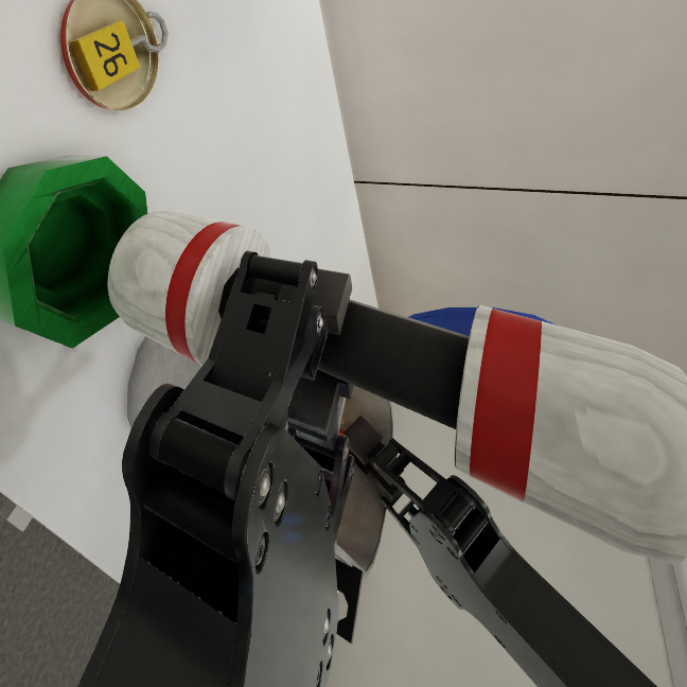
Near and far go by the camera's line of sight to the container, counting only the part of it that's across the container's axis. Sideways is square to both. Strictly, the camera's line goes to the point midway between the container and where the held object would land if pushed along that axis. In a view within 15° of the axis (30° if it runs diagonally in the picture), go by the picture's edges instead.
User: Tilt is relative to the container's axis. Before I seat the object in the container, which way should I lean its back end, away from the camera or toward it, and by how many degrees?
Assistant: Away from the camera, by 2 degrees.
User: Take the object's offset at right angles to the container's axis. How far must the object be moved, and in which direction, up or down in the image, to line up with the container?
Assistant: 2 mm up
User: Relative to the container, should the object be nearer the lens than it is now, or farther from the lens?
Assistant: Nearer
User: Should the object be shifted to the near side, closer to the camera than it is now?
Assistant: Yes
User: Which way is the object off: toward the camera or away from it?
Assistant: Away from the camera, 20 mm.
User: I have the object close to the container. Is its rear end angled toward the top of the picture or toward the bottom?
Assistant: Bottom
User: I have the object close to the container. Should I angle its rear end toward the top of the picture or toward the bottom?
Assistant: Top
